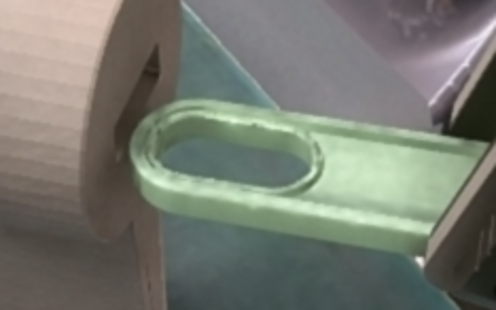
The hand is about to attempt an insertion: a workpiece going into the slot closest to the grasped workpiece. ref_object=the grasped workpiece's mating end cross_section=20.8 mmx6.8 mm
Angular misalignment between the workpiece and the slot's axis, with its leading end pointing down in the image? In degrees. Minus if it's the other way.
1
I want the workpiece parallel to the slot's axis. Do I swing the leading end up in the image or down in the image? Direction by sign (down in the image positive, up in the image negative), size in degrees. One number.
-1
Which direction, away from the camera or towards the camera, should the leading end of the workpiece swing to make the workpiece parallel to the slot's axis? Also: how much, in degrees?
towards, 1 degree
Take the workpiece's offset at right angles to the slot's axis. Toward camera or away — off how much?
8 mm toward the camera.
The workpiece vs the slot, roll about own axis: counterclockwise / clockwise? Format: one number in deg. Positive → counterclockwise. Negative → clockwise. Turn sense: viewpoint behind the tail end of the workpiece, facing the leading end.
1
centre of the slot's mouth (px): (138, 100)
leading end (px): (133, 145)
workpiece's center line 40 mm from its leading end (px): (378, 186)
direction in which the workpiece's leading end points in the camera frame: [-0.99, -0.17, -0.01]
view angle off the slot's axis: 74 degrees
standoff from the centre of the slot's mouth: 3 mm
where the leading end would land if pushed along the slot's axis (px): (115, 142)
